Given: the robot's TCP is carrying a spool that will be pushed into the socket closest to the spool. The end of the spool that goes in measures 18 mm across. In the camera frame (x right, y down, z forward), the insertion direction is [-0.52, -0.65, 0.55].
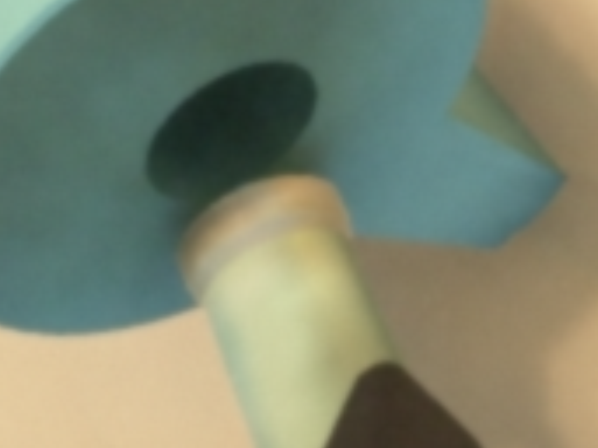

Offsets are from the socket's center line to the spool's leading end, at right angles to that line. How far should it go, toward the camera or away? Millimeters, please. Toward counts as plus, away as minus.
+12.6 mm
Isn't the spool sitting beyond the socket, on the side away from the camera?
Yes
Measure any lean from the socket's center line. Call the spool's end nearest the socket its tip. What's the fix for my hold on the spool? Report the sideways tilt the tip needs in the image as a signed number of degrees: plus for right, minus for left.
-9°
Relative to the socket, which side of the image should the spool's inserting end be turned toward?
Left
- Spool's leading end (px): (255, 220)
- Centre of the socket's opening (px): (233, 132)
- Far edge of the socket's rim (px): (259, 174)
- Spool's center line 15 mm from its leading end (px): (306, 347)
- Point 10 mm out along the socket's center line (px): (282, 207)
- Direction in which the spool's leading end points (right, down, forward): [-0.39, -0.75, 0.54]
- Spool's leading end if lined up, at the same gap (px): (246, 151)
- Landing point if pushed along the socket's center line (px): (243, 201)
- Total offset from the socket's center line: 12.9 mm
